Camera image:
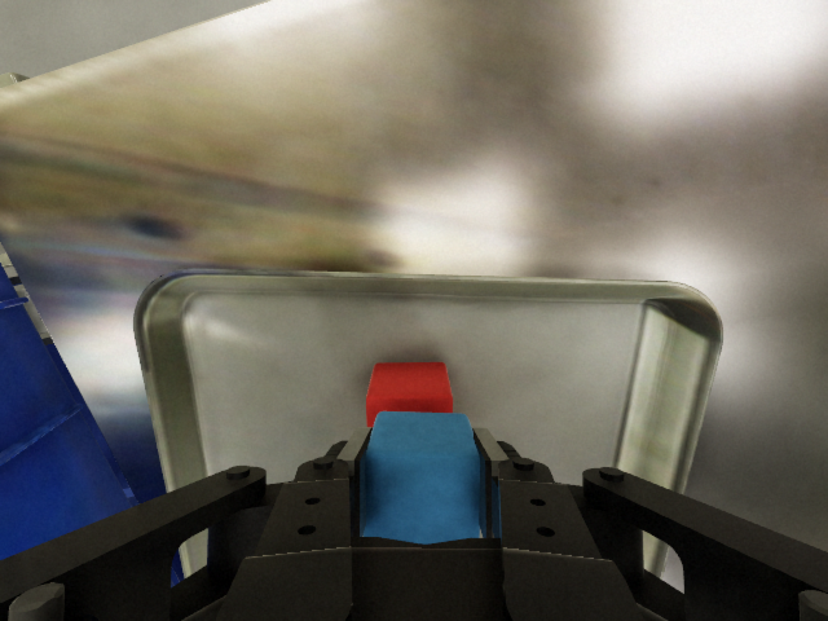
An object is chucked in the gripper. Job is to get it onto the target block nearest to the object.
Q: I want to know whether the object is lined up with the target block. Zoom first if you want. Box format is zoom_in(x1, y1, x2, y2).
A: zoom_in(240, 340, 520, 620)
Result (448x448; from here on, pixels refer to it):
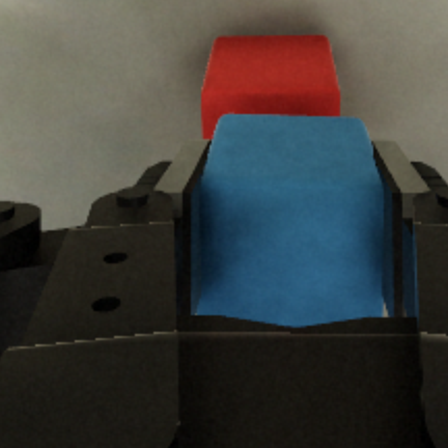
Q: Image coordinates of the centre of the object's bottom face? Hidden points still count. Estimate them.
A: [289, 189]
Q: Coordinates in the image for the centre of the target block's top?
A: [271, 160]
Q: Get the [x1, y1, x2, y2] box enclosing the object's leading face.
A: [217, 111, 363, 265]
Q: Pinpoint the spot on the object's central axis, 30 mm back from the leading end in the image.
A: [290, 269]
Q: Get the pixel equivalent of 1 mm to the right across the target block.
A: 3.8
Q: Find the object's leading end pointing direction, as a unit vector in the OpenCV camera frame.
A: [0.01, -0.10, 0.99]
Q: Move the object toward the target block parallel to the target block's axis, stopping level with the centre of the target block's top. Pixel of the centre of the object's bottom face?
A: [288, 155]
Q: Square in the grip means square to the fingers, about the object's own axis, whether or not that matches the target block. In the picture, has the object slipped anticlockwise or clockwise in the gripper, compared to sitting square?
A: clockwise
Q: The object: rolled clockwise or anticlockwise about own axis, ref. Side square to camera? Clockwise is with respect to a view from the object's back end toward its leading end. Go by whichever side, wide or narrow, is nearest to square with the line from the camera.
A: clockwise
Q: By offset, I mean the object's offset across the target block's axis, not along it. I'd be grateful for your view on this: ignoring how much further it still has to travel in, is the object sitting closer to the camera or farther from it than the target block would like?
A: closer
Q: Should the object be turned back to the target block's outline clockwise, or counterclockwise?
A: counterclockwise
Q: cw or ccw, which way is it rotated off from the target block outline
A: cw
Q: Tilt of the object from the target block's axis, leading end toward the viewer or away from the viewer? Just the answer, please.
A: away
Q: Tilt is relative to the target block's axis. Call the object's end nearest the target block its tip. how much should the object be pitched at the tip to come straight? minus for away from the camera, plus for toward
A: +10°
